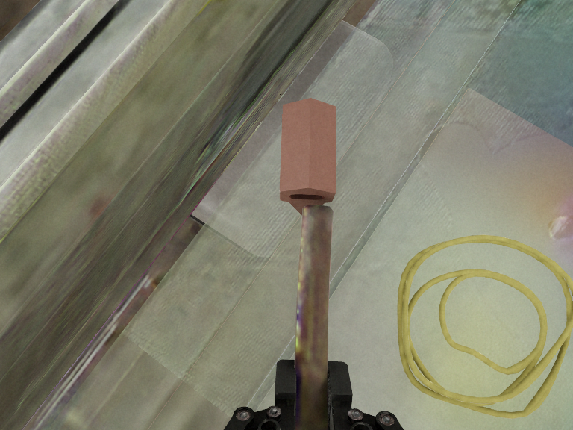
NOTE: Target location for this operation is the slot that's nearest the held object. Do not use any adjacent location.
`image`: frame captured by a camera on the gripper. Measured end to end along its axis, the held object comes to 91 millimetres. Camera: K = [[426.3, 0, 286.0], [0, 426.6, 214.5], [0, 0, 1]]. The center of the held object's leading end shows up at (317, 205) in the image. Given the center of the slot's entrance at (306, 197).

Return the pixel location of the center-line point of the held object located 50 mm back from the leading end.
(313, 328)
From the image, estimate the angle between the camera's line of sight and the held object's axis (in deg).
77°
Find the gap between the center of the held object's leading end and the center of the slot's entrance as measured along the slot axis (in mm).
3 mm
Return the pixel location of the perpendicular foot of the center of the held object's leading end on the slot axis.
(306, 204)
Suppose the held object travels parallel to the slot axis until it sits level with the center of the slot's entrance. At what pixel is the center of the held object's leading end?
(317, 198)
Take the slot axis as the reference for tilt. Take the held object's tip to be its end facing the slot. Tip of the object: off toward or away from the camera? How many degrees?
Toward, 3°
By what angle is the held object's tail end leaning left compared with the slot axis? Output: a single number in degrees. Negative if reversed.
+1
